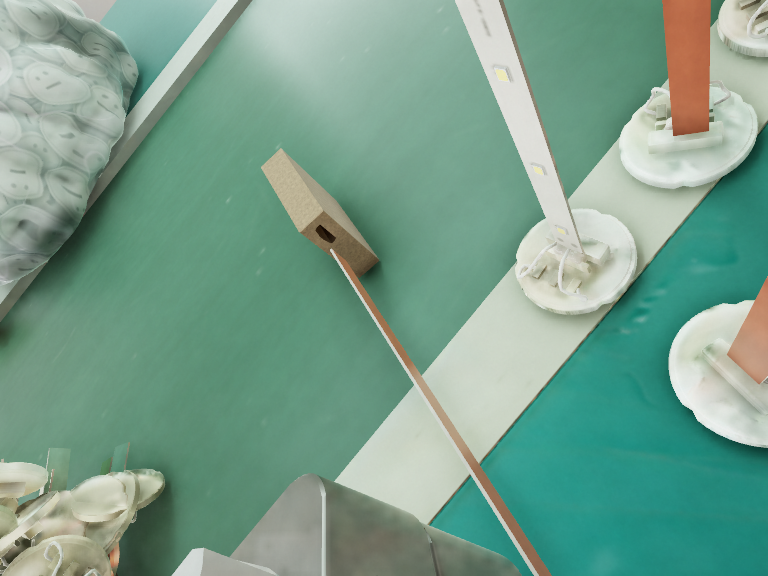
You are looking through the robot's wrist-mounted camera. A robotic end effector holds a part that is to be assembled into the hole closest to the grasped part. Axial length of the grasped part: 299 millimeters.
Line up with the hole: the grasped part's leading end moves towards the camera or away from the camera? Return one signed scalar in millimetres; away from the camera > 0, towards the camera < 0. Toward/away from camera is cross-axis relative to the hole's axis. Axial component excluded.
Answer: 3.1
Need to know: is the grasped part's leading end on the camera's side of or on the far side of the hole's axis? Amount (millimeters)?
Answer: camera's side, 3.1 mm
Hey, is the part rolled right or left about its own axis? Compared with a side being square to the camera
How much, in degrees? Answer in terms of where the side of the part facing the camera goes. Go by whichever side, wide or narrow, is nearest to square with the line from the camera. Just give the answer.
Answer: left, 15°
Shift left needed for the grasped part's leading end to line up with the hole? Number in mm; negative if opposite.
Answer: -0.1
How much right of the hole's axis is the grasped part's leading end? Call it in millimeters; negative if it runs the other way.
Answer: -0.1
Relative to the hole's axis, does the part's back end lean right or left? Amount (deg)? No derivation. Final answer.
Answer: left, 1°
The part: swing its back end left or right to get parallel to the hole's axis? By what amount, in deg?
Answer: right, 1°
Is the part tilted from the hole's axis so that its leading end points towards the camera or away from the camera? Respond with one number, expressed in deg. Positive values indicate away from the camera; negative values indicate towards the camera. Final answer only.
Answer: 5
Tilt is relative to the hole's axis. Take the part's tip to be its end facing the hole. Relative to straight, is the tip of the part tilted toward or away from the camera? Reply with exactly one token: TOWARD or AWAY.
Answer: AWAY
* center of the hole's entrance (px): (325, 234)
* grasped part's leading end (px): (338, 255)
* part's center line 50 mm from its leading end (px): (390, 342)
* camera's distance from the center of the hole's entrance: 19.9 cm
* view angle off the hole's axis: 43°
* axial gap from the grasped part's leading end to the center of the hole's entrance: 17.1 mm
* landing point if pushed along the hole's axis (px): (322, 230)
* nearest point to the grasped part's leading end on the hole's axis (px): (341, 259)
